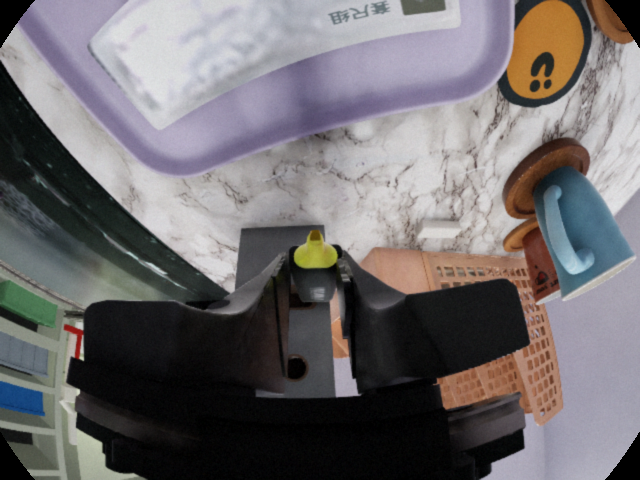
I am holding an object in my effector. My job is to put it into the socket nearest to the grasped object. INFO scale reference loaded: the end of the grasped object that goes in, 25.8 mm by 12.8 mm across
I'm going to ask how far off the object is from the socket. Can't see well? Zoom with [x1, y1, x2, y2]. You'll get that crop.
[230, 200, 380, 350]
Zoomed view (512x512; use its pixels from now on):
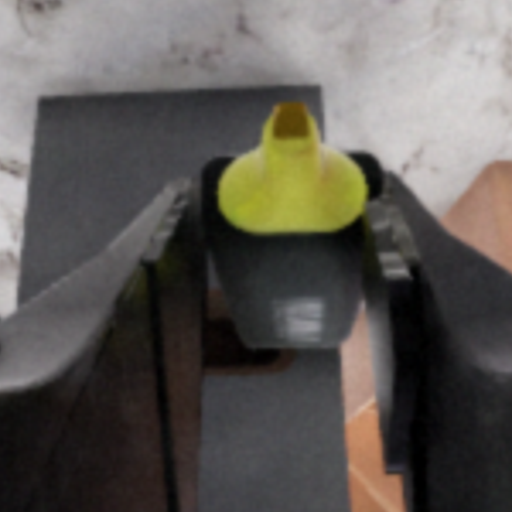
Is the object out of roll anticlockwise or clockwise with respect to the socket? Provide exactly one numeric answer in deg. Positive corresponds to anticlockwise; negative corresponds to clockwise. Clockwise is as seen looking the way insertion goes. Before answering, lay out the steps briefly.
Across its leading end, its midline runs from x=241, y=325 to x=348, y=321
Matched to the socket, that would run from x=241, y=325 to x=348, y=320
So it's rolled about 0°
Answer: 0
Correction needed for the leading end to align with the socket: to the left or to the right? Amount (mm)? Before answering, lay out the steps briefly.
Leading end at x=295, y=323, socket at x=213, y=331
Gap along the axis ≈ 0.3 mm
Pushed straight in, it lands at x=295, y=323
Its miss has a component of 81.8 px to the right
Scale that way ≈ 4.4 px/mm
Offset = 81.8 / 4.4 = 18.6 mm
Answer: Left, 18.6 mm
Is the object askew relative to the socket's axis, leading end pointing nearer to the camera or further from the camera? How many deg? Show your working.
If it were straight, the object would be seen about 19° from end-on
It's seen about 15° from end-on
Its back end leans 19 - 15 = 4° nearer to the camera, so its leading end points further from the camera
Answer: Further, 4 degrees
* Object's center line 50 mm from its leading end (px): x=293, y=247
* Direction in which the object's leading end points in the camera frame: [-0.01, 0.46, 0.89]
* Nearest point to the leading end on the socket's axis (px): x=213, y=331
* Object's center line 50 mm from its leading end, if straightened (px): x=292, y=232
